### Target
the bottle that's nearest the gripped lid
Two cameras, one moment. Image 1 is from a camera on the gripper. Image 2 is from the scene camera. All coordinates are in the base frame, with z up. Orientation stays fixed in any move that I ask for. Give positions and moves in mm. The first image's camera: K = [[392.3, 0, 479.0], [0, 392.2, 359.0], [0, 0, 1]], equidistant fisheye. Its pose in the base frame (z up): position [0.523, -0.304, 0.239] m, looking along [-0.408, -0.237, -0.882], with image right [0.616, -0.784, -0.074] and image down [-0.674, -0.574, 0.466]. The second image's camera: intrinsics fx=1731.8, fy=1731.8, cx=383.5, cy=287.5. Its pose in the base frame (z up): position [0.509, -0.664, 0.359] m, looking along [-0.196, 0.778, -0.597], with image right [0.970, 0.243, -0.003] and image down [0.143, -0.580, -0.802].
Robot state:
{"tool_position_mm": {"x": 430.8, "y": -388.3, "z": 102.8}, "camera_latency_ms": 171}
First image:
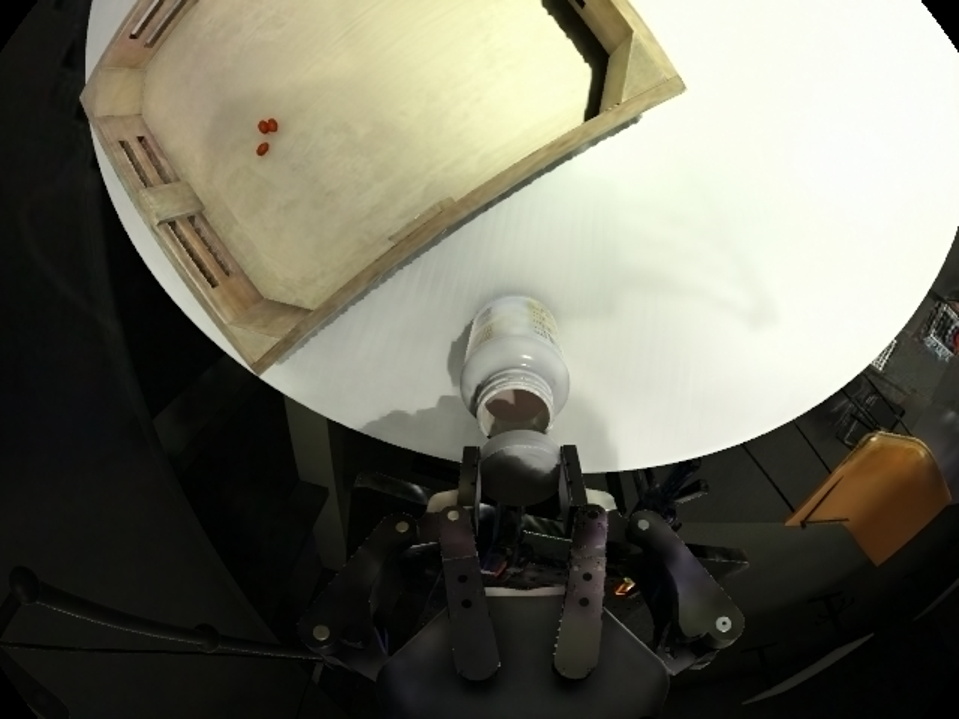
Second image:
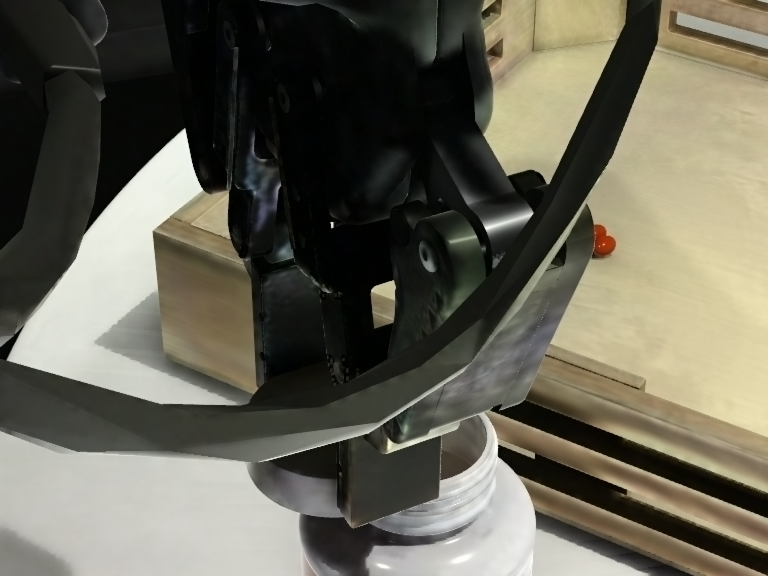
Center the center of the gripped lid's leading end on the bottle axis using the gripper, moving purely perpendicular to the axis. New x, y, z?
{"x": 445.8, "y": -371.9, "z": 102.8}

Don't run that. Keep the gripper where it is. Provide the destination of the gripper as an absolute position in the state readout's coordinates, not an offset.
{"x": 430.8, "y": -388.3, "z": 102.8}
